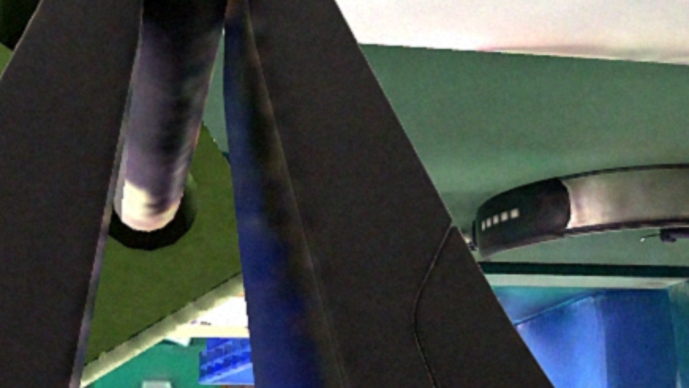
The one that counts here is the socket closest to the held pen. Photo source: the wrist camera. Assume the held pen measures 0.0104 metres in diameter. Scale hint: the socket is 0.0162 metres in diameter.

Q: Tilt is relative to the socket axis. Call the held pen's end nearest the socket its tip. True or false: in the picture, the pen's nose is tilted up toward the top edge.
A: False
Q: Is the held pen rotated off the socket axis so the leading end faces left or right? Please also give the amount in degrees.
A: 0.2° left
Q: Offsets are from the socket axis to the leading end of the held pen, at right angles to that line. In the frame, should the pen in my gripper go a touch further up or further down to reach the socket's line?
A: up
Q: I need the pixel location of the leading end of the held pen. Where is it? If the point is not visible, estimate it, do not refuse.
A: x=146, y=203
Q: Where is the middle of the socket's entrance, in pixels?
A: x=147, y=200
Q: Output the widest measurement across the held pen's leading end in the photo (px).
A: 65
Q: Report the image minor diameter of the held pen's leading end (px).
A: 59
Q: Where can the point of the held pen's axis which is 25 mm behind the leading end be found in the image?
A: x=157, y=135
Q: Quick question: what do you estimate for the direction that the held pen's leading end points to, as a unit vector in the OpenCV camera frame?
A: [-0.19, 0.45, 0.87]
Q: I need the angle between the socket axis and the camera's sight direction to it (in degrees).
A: 14.6
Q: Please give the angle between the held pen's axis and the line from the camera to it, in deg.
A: 20.2
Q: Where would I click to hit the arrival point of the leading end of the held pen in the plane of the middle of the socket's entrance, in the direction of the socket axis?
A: x=143, y=215
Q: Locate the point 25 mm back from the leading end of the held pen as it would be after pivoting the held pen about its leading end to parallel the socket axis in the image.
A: x=155, y=154
